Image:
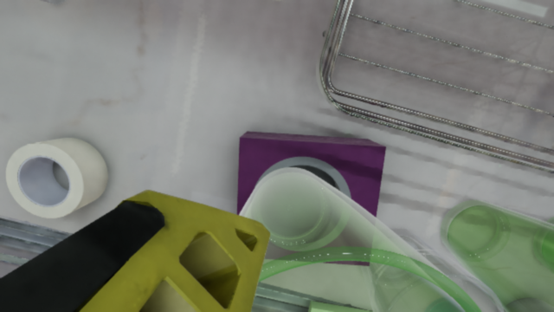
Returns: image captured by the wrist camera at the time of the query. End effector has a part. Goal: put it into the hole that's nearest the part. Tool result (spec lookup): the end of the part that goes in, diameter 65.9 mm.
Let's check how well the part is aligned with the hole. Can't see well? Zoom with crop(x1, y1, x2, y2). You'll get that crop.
crop(170, 52, 430, 312)
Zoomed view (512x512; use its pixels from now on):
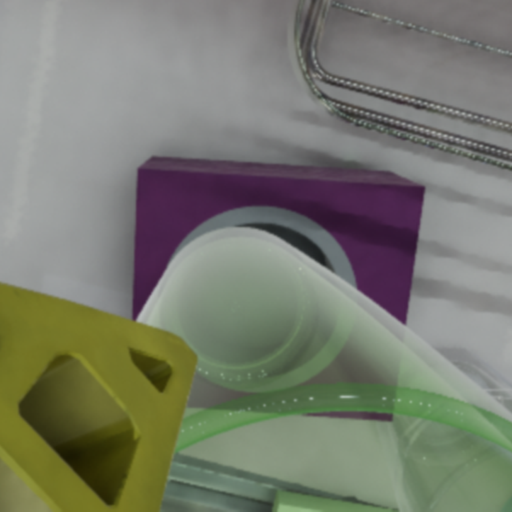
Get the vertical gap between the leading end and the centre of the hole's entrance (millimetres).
14.8
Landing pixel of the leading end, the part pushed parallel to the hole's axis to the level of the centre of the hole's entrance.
(236, 289)
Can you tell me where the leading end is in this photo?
(237, 303)
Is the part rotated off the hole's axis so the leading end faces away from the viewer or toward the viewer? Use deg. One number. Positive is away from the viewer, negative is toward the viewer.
+1
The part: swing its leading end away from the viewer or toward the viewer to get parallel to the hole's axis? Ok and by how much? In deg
1° toward
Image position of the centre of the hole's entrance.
(258, 302)
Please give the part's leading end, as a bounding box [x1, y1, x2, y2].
[158, 226, 314, 377]
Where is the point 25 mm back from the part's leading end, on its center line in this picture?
(242, 329)
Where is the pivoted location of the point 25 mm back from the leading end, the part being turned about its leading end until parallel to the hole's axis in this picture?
(238, 331)
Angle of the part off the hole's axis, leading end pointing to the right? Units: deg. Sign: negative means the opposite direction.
-3
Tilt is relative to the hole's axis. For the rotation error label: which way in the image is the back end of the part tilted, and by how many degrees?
Right, 3°
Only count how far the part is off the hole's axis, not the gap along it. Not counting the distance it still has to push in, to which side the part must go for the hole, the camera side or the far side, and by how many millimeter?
To the far side, 6.5 mm.
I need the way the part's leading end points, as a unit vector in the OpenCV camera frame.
[-0.03, -0.17, 0.98]
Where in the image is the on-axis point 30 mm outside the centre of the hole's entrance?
(263, 334)
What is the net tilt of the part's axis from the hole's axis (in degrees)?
3
